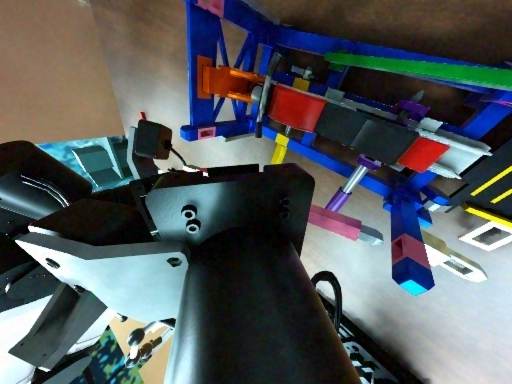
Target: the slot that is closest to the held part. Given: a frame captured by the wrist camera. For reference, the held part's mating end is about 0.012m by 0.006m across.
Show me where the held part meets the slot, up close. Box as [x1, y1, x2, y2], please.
[290, 180, 420, 310]
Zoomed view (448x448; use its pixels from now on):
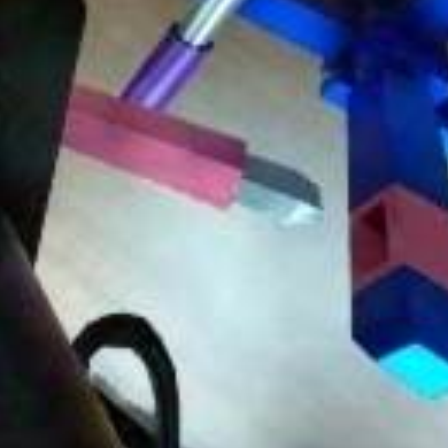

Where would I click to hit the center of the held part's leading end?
[317, 205]

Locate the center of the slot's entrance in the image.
[373, 237]

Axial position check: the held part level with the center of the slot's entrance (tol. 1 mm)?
no

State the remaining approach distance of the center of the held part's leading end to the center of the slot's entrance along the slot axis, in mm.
10 mm

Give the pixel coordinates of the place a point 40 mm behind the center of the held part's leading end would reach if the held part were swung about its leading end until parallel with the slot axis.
[122, 87]

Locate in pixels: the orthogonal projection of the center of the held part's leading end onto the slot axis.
[314, 201]

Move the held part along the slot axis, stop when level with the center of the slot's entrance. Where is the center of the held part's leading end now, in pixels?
[378, 242]

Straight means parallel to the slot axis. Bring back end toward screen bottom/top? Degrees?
Toward screen top, 13.9°

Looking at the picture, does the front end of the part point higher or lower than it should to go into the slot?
higher

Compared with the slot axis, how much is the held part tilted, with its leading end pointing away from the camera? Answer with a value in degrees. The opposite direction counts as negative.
-6.5

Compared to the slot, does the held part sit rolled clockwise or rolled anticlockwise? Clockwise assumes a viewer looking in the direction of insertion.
anticlockwise

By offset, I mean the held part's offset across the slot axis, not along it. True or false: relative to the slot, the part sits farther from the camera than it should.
False

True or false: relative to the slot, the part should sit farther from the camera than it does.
True
